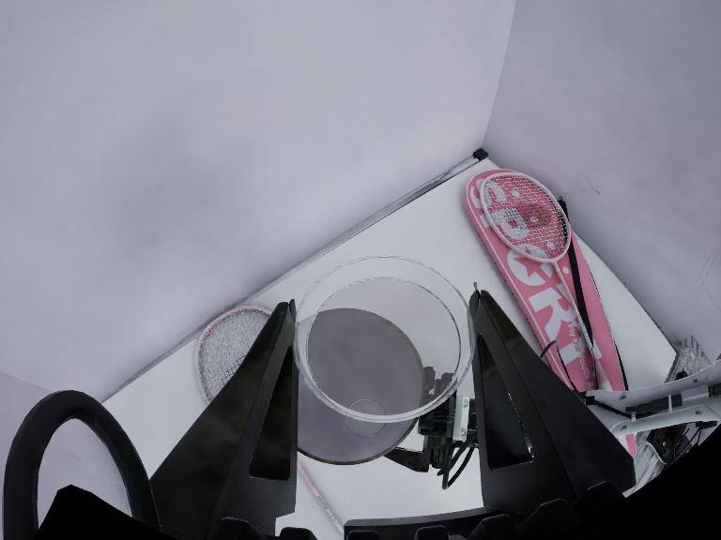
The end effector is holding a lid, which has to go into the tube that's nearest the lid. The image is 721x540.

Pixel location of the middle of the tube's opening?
(342, 383)
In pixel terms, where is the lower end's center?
(383, 342)
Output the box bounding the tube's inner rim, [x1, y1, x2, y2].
[267, 311, 422, 461]
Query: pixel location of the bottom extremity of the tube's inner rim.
(341, 462)
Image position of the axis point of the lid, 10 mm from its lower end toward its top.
(383, 332)
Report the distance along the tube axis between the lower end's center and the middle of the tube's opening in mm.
Hard to tell when looking along the axis: probably 1 to 15 mm. A look from the side would help.
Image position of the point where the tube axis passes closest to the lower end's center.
(341, 381)
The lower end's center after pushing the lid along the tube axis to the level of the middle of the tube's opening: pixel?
(383, 345)
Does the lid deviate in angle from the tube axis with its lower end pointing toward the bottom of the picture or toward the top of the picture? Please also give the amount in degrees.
down, 6°
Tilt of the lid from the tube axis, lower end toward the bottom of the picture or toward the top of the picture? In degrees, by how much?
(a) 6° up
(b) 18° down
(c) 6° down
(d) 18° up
c
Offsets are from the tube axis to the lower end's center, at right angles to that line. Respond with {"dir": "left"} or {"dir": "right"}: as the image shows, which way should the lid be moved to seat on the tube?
{"dir": "left"}
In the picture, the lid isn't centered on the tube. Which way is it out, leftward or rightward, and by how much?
Rightward, 16.1 mm
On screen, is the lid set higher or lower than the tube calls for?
higher
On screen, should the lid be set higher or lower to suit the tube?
lower
